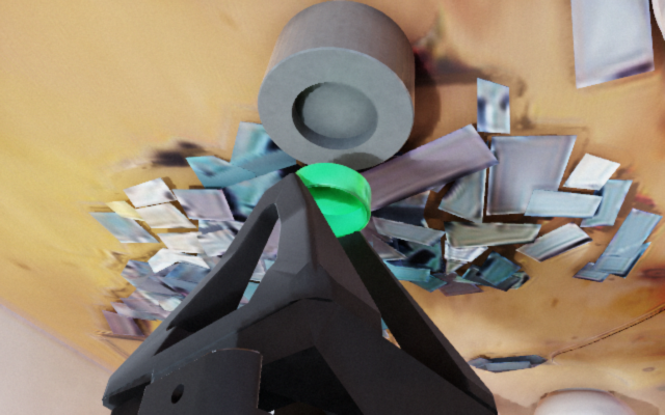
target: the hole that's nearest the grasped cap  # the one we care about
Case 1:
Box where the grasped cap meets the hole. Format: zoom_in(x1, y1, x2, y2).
zoom_in(220, 10, 450, 240)
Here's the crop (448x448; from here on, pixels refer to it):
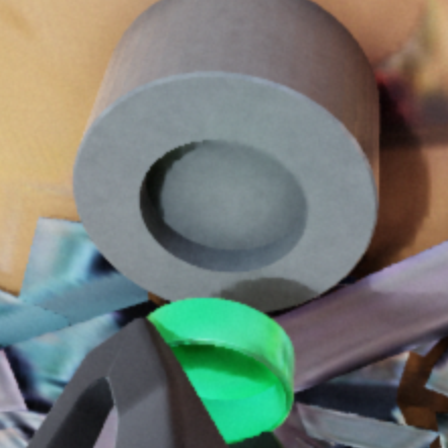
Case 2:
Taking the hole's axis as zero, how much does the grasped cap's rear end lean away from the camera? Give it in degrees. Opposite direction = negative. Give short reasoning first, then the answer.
Leading end at (215, 349)
10 mm back along its center line: (208, 391)
If it were straight, that would be at (208, 392)
The difference has a component of 0.1 px toward the camera
At about 3.4 px/mm, that's 0.1 / 3.4 = 0.0 mm
Its rear end leans asin(0.0 / 10) = 0° that way
Answer: 0
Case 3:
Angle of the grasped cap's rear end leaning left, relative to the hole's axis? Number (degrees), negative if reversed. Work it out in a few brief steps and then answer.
Leading end at (215, 349)
10 mm back along its center line: (208, 391)
If it were straight, that would be at (208, 392)
The difference has a component of 0.1 px right
At about 5.63 px/mm, that's 0.1 / 5.63 = 0.0 mm
Its rear end leans asin(0.0 / 10) = 0° that way
Answer: 0
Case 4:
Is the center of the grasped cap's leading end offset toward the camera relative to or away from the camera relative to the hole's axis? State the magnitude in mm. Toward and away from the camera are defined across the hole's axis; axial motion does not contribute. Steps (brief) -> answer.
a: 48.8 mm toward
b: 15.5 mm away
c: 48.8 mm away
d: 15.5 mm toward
Leading end at (215, 349), hole at (222, 211)
Gap along the axis ≈ 20.0 mm
Pushed straight in, it lands at (227, 273)
Its miss has a component of 59.9 px away from the camera
Scale that way ≈ 3.86 px/mm
Offset = 59.9 / 3.86 = 15.5 mm
Answer: b
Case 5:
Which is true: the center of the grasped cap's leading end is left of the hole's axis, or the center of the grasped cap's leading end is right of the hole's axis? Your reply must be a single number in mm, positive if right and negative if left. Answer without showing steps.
2.9
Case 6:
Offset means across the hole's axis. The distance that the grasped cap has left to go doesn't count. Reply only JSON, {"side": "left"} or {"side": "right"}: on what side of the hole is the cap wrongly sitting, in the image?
{"side": "right"}
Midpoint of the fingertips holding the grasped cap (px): (177, 387)
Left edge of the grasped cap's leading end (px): (136, 335)
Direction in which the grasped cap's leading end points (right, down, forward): [0.12, -0.78, 0.61]
